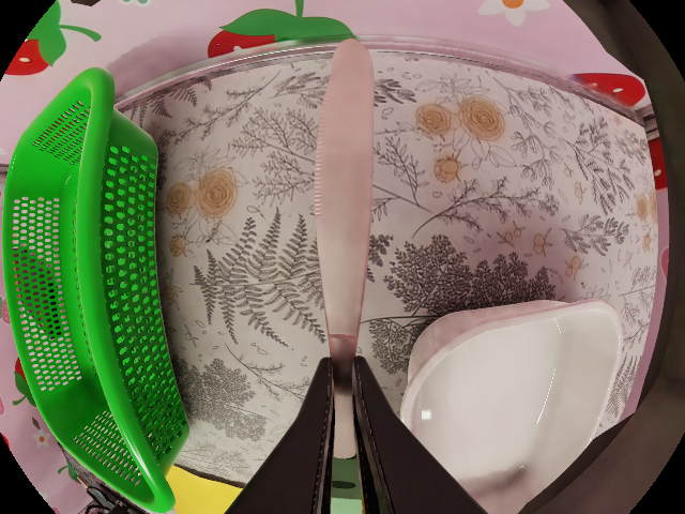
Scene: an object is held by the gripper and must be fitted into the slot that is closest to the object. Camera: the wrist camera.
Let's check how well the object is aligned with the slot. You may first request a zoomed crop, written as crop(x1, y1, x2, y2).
crop(270, 344, 440, 514)
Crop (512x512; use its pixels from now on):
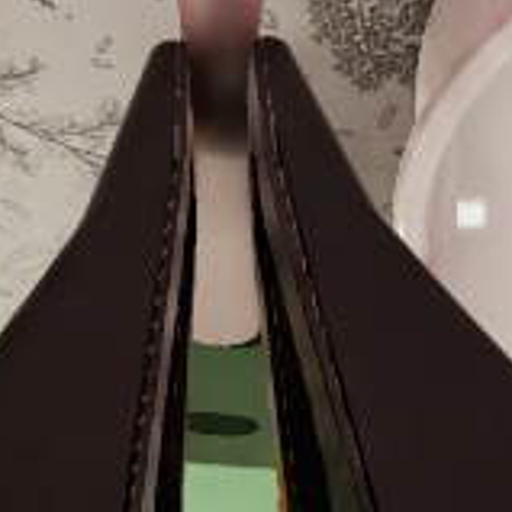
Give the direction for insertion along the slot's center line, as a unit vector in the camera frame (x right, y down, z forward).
[-0.02, 1.00, 0.06]
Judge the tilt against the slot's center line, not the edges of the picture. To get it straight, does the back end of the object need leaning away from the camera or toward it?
Away from the camera
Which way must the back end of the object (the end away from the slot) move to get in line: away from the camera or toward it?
Away from the camera
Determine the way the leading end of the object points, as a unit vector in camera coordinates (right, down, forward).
[-0.01, 0.93, 0.36]
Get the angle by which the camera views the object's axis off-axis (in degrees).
26
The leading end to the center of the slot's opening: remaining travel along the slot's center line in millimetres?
22 mm
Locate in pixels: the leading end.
(216, 342)
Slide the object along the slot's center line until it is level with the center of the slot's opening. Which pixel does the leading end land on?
(215, 407)
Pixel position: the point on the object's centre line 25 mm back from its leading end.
(217, 284)
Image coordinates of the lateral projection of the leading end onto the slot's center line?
(216, 359)
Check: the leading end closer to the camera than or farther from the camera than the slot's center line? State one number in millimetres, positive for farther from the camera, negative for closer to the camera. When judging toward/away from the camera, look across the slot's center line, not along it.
5
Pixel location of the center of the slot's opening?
(215, 424)
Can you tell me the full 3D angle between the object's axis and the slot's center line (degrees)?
17
